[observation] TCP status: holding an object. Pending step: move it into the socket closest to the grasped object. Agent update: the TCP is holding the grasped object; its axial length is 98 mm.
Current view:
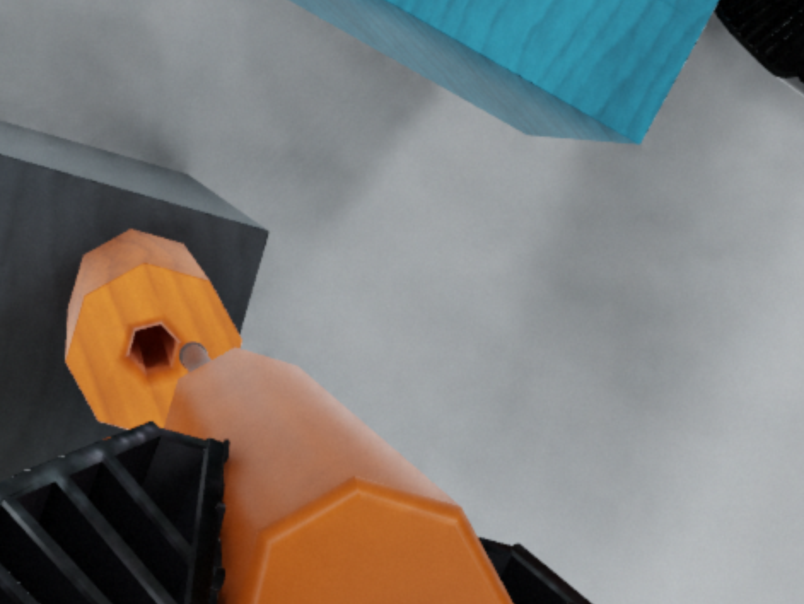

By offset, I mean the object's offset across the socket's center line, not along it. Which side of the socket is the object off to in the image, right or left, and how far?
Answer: Right, 4.3 mm

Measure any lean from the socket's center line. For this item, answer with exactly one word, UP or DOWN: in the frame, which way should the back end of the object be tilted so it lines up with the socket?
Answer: DOWN

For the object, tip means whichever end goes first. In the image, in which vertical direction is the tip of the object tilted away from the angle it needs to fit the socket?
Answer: Down

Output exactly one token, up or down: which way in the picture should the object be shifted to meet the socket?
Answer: down

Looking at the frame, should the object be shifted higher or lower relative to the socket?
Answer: Lower
